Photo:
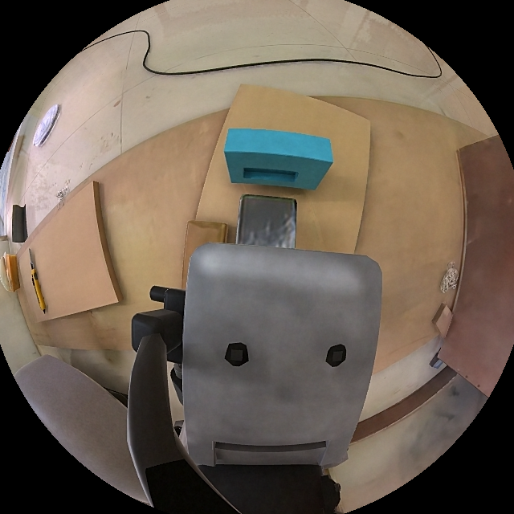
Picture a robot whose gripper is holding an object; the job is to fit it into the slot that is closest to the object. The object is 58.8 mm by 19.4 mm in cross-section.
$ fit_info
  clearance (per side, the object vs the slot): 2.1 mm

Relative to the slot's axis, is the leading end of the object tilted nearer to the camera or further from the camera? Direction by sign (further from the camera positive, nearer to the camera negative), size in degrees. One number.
-3
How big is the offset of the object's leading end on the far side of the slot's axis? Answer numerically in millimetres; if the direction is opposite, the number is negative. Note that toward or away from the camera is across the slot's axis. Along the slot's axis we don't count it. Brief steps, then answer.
Leading end at (268, 198), slot at (269, 174)
Gap along the axis ≈ 32.9 mm
Pushed straight in, it lands at (269, 172)
Its miss has a component of 1.8 px nearer to the camera
Scale that way ≈ 0.46 px/mm
Offset = 1.8 / 0.46 = 3.9 mm
So: -3.9
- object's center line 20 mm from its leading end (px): (267, 216)
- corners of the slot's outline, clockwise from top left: (241, 167), (299, 172), (295, 182), (243, 178)
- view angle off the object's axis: 68 deg
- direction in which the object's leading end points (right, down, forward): [0.08, -0.99, 0.07]
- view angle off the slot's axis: 57 deg
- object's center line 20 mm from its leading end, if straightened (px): (267, 216)
